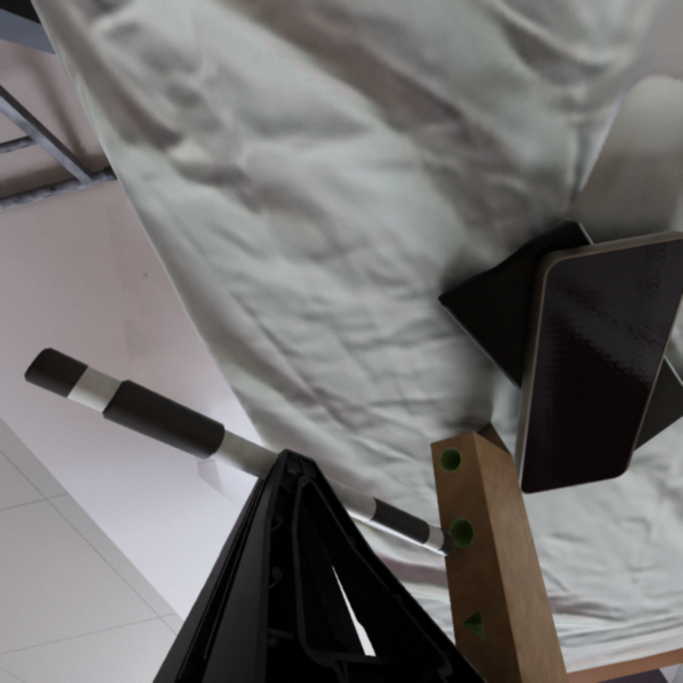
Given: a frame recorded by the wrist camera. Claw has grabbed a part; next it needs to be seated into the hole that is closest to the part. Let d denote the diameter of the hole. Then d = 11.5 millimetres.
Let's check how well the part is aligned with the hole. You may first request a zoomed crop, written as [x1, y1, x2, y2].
[390, 480, 510, 600]
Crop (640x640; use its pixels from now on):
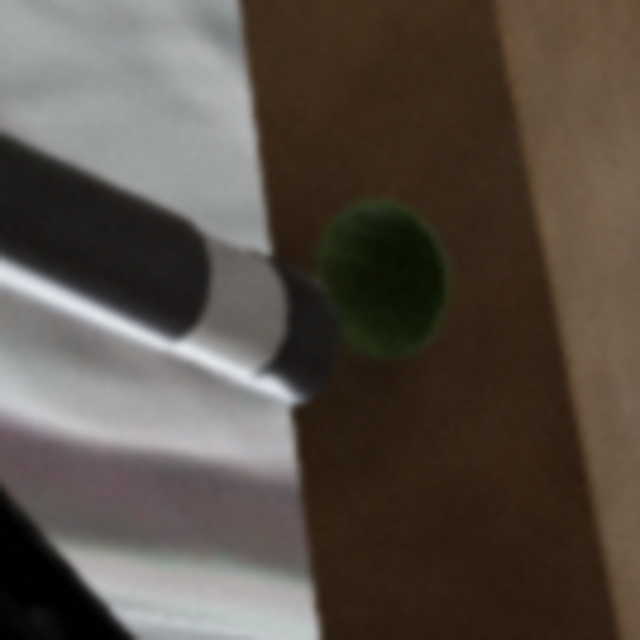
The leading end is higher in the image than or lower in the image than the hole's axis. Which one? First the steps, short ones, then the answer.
Leading end at (298, 340), hole at (381, 278)
Gap along the axis ≈ 11.4 mm
Pushed straight in, it lands at (369, 358)
Its miss has a component of 81.2 px down in the image
Scale that way ≈ 12.99 px/mm
Offset = 81.2 / 12.99 = 6.3 mm
Answer: Lower
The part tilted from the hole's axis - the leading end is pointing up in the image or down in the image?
Down
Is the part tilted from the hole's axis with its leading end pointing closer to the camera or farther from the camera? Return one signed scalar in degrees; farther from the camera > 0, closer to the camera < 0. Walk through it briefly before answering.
Leading end at (298, 340)
30 mm back along its center line: (42, 227)
If it were straight, that would be at (81, 283)
The difference has a component of 52.8 px farther from the camera
At about 11.57 px/mm, that's 52.8 / 11.57 = 4.6 mm
Its back end leans asin(4.6 / 30) = 9° that way, so its leading end points closer to the camera
Answer: -9
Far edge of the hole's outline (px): (320, 262)
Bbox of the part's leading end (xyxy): [248, 275, 350, 407]
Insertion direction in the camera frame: [0.68, 0.44, 0.59]
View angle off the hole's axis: 28°
